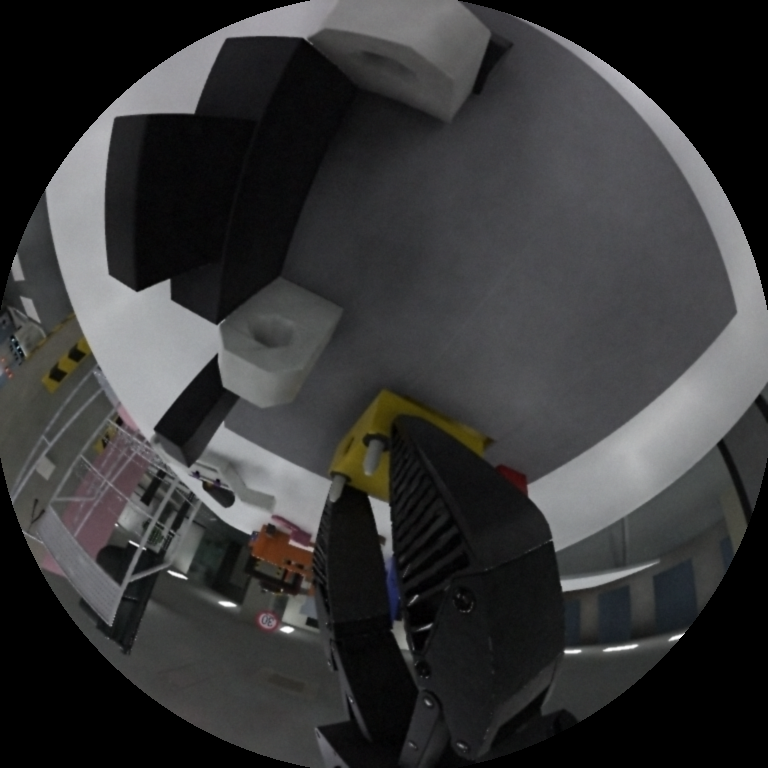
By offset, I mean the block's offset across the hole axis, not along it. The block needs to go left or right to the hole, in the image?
Right
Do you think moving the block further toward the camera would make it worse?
Yes
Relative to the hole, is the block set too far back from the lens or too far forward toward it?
Too far forward toward the lens, 9.6 mm.
